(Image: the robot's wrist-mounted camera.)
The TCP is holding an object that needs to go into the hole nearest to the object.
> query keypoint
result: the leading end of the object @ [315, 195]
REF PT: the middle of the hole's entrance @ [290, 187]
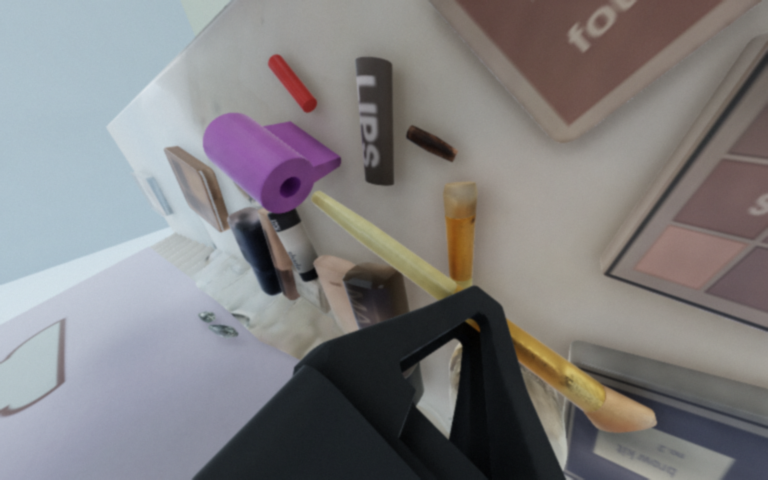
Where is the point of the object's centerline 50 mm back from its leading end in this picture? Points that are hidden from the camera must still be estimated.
[395, 252]

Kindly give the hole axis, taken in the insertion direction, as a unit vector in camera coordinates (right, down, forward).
[-0.77, -0.60, 0.23]

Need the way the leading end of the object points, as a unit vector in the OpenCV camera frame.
[-0.80, -0.56, 0.19]

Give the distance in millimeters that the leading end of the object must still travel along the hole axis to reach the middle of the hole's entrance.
11 mm

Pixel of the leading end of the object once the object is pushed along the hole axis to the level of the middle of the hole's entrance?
[299, 183]

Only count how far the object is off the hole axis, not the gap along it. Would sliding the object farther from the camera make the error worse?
Yes

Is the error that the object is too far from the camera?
Yes

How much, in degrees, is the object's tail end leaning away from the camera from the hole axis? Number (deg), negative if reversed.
+2

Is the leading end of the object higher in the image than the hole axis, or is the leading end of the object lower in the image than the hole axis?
Higher

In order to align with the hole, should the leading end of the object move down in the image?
Yes

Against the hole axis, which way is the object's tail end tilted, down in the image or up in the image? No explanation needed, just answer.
Up
